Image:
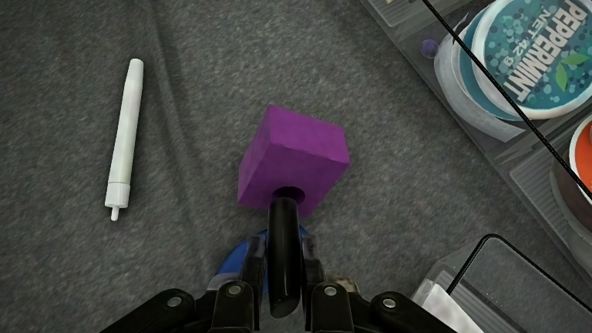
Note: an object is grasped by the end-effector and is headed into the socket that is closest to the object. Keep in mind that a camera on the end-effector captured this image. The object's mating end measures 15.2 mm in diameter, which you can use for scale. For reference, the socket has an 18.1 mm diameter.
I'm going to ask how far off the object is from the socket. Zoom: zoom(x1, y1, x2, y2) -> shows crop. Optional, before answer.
zoom(200, 140, 390, 330)
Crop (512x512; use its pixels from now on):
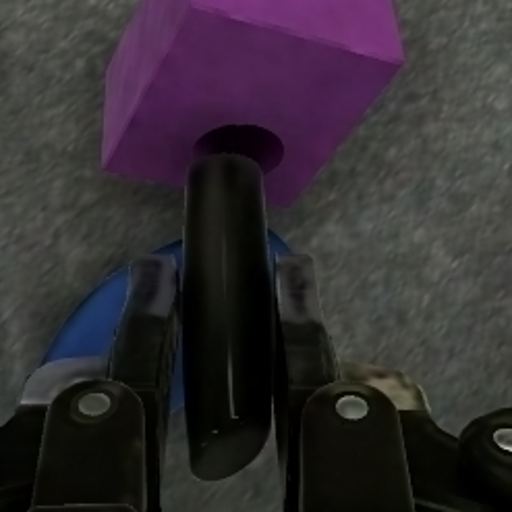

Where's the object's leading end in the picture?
[224, 172]

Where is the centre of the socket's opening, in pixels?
[237, 153]

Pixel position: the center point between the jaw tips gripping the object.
[226, 306]

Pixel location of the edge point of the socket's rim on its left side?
[191, 156]

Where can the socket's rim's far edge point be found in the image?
[239, 181]

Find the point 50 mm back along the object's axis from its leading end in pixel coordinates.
[227, 448]

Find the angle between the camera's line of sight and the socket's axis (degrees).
52°

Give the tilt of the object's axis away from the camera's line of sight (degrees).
59°

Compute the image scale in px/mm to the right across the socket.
5.1

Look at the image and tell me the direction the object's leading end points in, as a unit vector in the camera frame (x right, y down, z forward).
[-0.03, -0.80, 0.60]

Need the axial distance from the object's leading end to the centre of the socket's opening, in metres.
0.0061 m

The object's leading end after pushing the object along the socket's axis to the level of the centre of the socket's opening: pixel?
[223, 146]

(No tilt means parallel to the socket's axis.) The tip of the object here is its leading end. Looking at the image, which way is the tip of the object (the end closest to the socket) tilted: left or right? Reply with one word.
right

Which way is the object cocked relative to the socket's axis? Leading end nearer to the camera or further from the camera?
nearer

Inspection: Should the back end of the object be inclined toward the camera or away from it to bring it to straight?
The back end should be inclined 5° toward the camera.

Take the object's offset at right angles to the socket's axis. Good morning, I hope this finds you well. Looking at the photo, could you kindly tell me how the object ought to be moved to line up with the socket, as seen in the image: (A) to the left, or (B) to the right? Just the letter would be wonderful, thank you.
B
